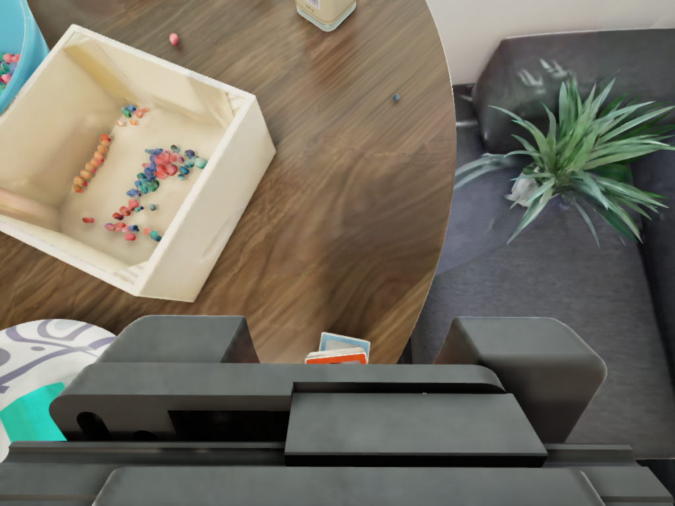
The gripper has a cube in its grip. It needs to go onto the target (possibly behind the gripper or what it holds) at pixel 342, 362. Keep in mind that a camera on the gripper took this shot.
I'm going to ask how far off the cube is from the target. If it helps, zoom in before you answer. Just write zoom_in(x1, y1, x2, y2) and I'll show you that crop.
zoom_in(280, 300, 410, 430)
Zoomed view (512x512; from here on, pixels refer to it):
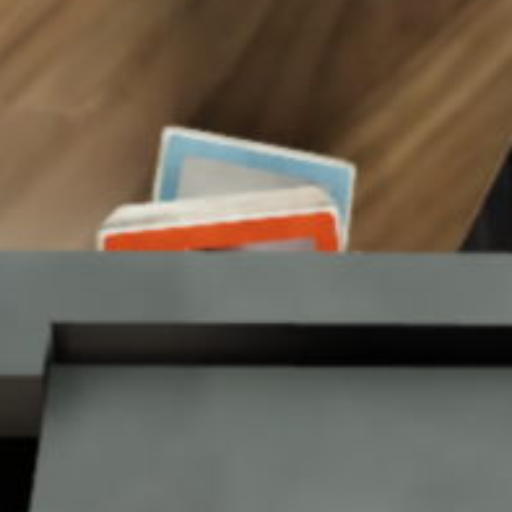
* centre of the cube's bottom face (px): [229, 305]
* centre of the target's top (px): [246, 244]
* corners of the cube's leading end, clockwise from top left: [115, 206], [319, 183], [346, 407], [134, 431]
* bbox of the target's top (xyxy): [133, 132, 356, 361]
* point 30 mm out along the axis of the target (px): [248, 279]
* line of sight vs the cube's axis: 12°
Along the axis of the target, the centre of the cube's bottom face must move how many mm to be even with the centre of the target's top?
Can't tell exactly when looking along the axis: probably 0 to 14 mm. A look from the side would help.
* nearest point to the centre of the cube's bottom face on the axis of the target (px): [246, 251]
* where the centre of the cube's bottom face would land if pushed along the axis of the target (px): [229, 296]
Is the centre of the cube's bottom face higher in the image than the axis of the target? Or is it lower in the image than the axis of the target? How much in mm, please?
lower, 7.2 mm
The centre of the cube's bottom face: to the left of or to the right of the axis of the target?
left
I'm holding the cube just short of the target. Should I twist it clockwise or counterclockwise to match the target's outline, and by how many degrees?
Clockwise, 16 degrees.
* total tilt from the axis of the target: 1°
